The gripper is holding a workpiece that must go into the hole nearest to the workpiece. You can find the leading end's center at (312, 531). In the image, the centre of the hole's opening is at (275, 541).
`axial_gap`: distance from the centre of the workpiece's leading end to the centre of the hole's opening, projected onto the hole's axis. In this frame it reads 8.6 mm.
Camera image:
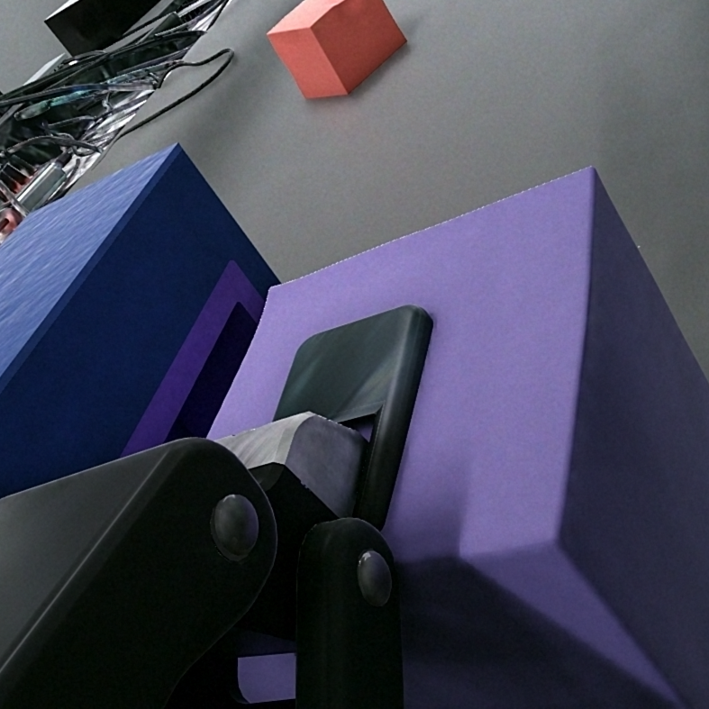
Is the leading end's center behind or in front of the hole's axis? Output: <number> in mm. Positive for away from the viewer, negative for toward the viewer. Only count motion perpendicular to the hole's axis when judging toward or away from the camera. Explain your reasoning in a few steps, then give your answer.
Leading end at (312, 531), hole at (275, 541)
Gap along the axis ≈ 8.6 mm
Pushed straight in, it lands at (272, 538)
Its miss has a component of 2.4 px toward the viewer
Scale that way ≈ 3.55 px/mm
Offset = 2.4 / 3.55 = 0.7 mm
So: -0.7

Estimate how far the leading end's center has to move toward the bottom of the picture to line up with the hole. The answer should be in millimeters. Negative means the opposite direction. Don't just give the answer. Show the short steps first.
Leading end at (312, 531), hole at (275, 541)
Gap along the axis ≈ 8.6 mm
Pushed straight in, it lands at (272, 538)
Its miss has a component of 3.2 px toward the top of the picture
Scale that way ≈ 5.87 px/mm
Offset = 3.2 / 5.87 = 0.5 mm
So: 0.5

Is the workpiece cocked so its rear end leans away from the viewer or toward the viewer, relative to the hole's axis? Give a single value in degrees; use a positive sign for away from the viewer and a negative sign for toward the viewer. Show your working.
If it were straight, the workpiece would be seen about 55° from end-on
It's seen about 52° from end-on
Its rear end leans 55 - 52 = 3° toward the viewer, so its leading end points away from the viewer
So: -3

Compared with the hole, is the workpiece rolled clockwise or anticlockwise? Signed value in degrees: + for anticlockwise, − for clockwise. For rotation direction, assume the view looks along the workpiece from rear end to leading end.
1

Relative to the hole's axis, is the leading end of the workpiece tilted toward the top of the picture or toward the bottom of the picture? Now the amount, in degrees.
Down, 1°

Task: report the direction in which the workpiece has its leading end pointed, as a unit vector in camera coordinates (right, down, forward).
[-0.81, 0.25, 0.52]

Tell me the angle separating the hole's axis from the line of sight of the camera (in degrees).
52°

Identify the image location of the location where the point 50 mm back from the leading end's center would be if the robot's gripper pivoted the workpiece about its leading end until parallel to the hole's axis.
(602, 485)
